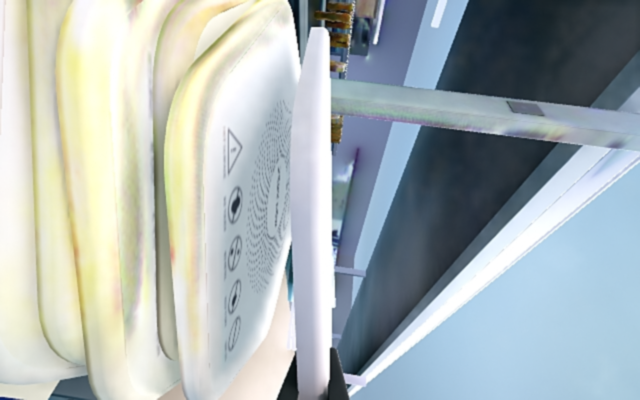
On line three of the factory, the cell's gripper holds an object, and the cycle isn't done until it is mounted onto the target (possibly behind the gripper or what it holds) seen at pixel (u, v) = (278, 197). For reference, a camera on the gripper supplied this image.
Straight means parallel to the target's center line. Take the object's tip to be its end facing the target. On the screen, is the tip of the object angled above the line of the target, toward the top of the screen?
No
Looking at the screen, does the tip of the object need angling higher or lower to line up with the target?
Higher
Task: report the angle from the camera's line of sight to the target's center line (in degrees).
78 degrees
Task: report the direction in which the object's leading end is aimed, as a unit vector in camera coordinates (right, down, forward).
[-1.00, 0.01, 0.05]
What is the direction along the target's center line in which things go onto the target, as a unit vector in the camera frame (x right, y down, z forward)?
[-0.99, -0.13, 0.05]
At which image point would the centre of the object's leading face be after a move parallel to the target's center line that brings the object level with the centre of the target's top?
[272, 222]
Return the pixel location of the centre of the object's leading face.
[317, 229]
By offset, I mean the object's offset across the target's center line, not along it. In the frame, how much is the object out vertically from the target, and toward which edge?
20.0 mm, toward the bottom edge
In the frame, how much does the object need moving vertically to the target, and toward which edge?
20.0 mm, toward the top edge
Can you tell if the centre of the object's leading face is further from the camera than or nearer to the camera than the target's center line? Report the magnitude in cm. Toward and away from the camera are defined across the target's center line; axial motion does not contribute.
Hard to tell from this view: probably between 1.50 cm nearer and 0.10 cm further. I'd look again from closer, or from another side.
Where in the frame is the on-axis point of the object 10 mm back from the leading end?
[330, 229]
